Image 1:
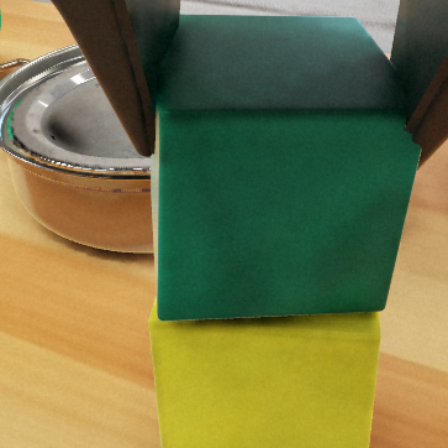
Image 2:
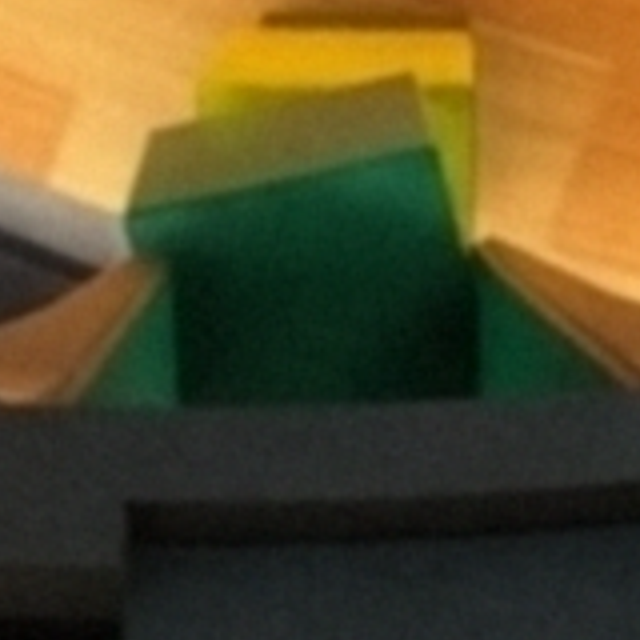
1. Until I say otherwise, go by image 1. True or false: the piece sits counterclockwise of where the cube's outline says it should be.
True.

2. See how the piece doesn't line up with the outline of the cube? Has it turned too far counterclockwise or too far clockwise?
counterclockwise

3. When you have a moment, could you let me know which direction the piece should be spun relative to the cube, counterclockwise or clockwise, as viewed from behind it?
Clockwise

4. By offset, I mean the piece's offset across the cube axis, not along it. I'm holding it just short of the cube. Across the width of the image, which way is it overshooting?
To the left.

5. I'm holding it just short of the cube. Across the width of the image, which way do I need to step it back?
To the right.

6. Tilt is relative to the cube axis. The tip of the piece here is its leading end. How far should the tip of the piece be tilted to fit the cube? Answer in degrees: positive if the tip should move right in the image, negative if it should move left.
+5°

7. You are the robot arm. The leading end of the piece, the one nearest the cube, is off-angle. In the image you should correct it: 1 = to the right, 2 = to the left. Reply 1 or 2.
1

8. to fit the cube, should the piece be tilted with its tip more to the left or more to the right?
right

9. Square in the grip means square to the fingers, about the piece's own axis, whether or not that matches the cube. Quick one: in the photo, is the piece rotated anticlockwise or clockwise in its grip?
It's rotated anticlockwise in its grip.

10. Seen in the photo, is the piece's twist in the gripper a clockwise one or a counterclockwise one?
It's a counterclockwise twist.
